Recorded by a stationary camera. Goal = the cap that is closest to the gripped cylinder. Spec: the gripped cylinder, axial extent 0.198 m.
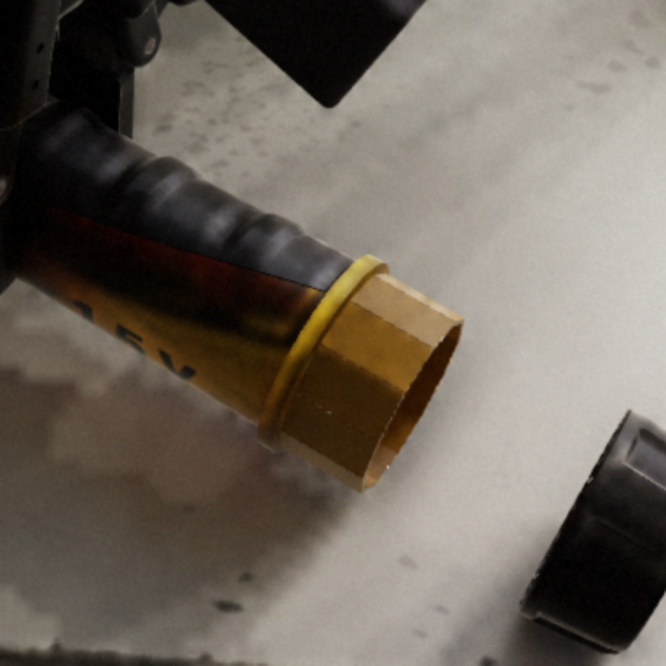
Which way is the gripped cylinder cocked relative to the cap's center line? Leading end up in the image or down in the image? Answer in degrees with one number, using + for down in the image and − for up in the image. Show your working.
Leading end at (414, 405)
50 mm back along its center line: (229, 299)
If it were straight, that would be at (229, 298)
The difference has a component of 0.1 px down in the image
At about 4.32 px/mm, that's 0.1 / 4.32 = 0.0 mm
Its rear end leans asin(0.0 / 50) = 0° that way
Answer: 0
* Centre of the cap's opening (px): (573, 507)
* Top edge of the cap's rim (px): (624, 415)
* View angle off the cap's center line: 89°
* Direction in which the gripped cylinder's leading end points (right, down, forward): [0.86, 0.48, -0.15]
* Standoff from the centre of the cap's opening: 42.7 mm
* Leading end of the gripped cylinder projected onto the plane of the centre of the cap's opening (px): (577, 499)
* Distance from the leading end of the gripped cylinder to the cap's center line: 3.2 mm
